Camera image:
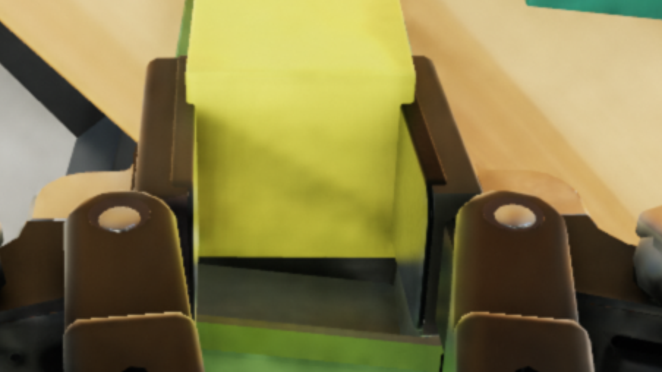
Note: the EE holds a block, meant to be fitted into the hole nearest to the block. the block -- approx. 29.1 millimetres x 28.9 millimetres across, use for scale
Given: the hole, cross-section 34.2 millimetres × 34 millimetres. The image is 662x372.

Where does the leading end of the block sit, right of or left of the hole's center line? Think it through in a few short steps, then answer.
Leading end at (294, 200), hole at (309, 257)
Gap along the axis ≈ 8.1 mm
Pushed straight in, it lands at (287, 244)
Its miss has a component of 23.7 px left
Scale that way ≈ 6.57 px/mm
Offset = 23.7 / 6.57 = 3.6 mm
Final answer: Left
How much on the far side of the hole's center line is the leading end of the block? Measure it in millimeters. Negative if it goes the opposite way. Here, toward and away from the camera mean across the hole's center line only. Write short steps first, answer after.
Leading end at (294, 200), hole at (309, 257)
Gap along the axis ≈ 8.1 mm
Pushed straight in, it lands at (287, 244)
Its miss has a component of 8.8 px farther from the camera
Scale that way ≈ 3.61 px/mm
Offset = 8.8 / 3.61 = 2.4 mm
Final answer: 2.4
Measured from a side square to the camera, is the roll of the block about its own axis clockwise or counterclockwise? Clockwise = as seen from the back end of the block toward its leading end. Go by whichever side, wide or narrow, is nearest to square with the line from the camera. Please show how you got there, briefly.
Across its leading end, its midline runs from (196, 199) to (391, 200)
Square to the camera, that would run from (197, 198) to (391, 202)
So it's rolled about 2° counterclockwise
Final answer: Counterclockwise
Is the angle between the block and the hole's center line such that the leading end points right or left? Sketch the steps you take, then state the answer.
Leading end at (294, 200)
20 mm back along its center line: (297, 82)
If it were straight, that would be at (313, 79)
The difference has a component of 15.5 px left
At about 7.13 px/mm, that's 15.5 / 7.13 = 2.2 mm
Its back end leans asin(2.2 / 20) = 6° that way, so its leading end points right
Final answer: Right
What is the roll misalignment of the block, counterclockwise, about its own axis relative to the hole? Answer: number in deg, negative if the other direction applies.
1
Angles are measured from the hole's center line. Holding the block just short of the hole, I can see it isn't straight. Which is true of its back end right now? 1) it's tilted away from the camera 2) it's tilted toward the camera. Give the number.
2
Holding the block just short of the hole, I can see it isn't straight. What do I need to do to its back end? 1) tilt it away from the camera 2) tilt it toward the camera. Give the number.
1
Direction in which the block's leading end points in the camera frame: [-0.02, 0.81, 0.58]
